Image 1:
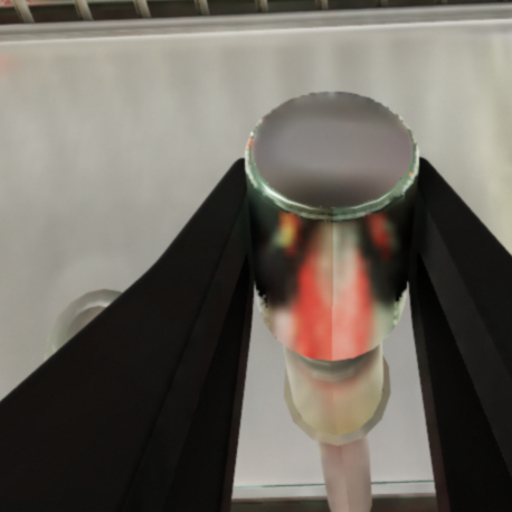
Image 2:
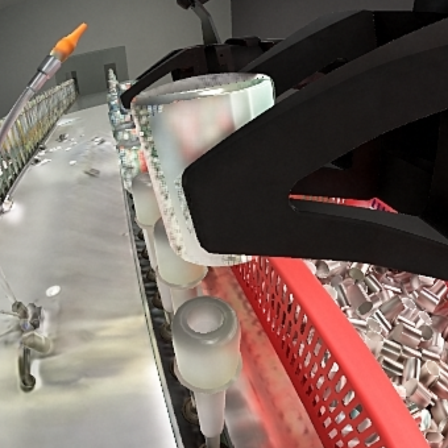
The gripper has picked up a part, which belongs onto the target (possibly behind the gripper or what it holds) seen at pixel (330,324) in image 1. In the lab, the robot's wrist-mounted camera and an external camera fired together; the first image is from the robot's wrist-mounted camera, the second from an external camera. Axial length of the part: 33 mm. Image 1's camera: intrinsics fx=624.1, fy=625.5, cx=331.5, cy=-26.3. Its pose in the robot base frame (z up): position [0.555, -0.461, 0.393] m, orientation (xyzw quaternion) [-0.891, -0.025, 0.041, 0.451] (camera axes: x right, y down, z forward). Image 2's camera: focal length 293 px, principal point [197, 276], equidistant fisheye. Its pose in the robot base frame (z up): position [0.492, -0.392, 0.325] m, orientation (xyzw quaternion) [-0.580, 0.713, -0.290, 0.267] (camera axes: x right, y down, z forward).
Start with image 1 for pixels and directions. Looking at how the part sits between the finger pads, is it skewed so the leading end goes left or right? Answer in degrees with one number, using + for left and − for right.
0
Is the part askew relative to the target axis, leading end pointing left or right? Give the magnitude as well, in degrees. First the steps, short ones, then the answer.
Leading end at [331, 284]
30 mm back along its center line: [332, 154]
If it were straight, that would be at [320, 175]
The difference has a component of 14.1 px right
At about 6.89 px/mm, that's 14.1 / 6.89 = 2.0 mm
Its top leans asin(2.0 / 30) = 4° that way, so its leading end points left
Answer: left, 4°
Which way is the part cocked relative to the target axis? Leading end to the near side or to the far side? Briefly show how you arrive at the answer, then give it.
If it were straight, the part would be seen about 28° from end-on
It's seen about 35° from end-on
Its top leans 35 - 28 = 7° to the far side, so its leading end points to the near side
Answer: near side
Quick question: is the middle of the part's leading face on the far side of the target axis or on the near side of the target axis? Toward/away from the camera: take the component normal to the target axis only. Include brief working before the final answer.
Image 1: leading end at [331, 284], target at [330, 324]
Image 2: leading end at [225, 228], target at [205, 316]
Let g be the gap along the axis, d the offset away from image 1's camera, and s the offset to the right in image 1
s ≈ 0.9 mm
In image 1 it looks 6.0 mm out along the axis: 0.42 g + 0.91 d - 0.01 s = 6.0
In image 2 it looks 19.3 mm out along the axis: 0.62 g - 0.28 d + 0.73 s = 19.3
Solving: g = 27.4 mm, d = -6.0 mm
Answer: near side
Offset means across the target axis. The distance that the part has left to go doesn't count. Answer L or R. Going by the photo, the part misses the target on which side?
R
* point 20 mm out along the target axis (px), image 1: [325, 273]
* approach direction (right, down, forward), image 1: [0.05, 0.81, 0.59]
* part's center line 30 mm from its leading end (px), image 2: [201, 93]
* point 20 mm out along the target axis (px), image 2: [203, 263]
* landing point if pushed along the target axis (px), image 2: [223, 308]
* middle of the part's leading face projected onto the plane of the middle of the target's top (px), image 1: [338, 355]
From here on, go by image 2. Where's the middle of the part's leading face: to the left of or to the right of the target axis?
right
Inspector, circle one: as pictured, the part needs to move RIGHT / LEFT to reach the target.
Left
